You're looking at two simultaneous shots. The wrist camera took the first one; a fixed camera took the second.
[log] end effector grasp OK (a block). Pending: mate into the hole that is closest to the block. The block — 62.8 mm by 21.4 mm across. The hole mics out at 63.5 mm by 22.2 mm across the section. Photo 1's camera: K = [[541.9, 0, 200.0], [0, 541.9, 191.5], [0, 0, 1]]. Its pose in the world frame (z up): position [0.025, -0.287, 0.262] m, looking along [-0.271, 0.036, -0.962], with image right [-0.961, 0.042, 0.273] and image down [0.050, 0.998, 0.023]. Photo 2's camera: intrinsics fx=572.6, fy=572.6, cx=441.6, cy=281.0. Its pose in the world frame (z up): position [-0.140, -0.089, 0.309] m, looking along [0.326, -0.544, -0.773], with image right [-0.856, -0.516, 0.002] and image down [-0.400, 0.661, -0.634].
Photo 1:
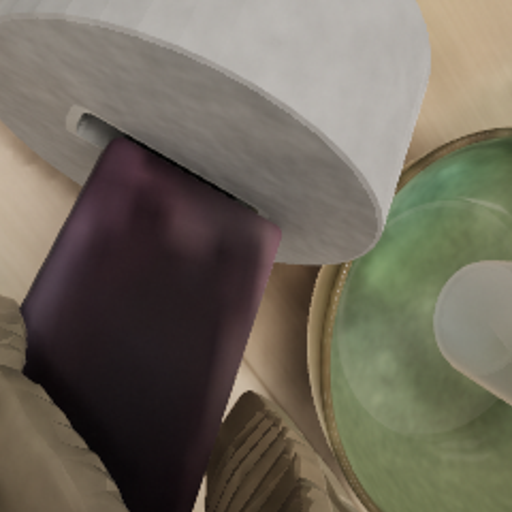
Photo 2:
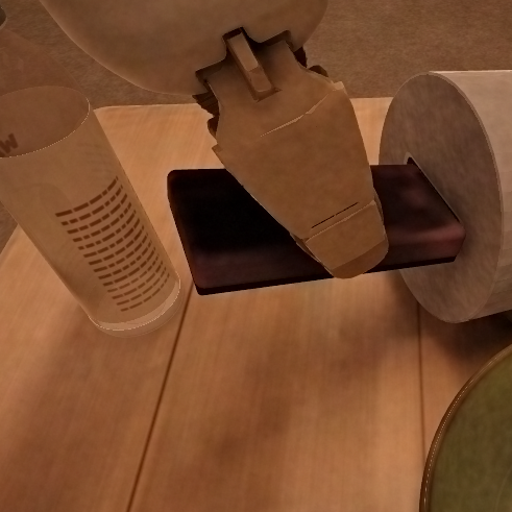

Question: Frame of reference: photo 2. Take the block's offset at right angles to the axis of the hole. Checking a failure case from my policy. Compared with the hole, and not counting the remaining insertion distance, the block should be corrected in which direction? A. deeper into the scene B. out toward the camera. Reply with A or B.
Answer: A
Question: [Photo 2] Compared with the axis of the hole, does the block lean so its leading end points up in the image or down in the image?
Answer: Down
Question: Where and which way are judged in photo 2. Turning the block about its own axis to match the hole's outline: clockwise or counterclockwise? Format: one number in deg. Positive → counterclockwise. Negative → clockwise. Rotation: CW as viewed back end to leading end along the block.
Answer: 0
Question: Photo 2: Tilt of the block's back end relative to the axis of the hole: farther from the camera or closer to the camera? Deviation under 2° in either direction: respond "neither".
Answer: Closer
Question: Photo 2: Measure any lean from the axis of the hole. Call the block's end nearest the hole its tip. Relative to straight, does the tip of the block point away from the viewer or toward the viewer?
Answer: away
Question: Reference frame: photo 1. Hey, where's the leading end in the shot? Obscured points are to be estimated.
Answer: (193, 189)
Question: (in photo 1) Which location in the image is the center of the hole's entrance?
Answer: (166, 171)
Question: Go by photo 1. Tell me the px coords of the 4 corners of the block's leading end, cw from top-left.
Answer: (119, 130), (286, 226), (255, 238), (102, 152)
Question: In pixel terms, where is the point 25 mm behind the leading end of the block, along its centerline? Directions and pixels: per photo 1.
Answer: (164, 258)
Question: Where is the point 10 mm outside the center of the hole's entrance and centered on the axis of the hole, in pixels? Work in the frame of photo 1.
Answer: (153, 198)
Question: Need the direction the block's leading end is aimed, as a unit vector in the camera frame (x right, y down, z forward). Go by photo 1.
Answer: [0.35, -0.84, 0.42]
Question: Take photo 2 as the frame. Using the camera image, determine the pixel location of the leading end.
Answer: (436, 211)
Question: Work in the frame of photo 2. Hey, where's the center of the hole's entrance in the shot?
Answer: (429, 202)
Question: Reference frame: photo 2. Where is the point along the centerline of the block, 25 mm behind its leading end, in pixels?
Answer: (395, 214)
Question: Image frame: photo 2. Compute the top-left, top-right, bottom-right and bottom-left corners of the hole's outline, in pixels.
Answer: (408, 154), (461, 223), (451, 255), (402, 185)
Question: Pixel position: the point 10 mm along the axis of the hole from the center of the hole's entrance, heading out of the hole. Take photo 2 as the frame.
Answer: (413, 205)
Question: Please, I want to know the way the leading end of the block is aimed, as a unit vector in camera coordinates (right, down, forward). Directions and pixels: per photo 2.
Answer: [0.84, -0.13, 0.53]
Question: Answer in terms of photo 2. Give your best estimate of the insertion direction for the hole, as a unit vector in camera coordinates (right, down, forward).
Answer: [0.86, -0.19, 0.47]
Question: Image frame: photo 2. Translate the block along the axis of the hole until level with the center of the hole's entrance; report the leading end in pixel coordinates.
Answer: (438, 210)
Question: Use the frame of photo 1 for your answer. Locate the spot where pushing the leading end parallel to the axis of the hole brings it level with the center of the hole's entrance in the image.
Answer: (195, 185)
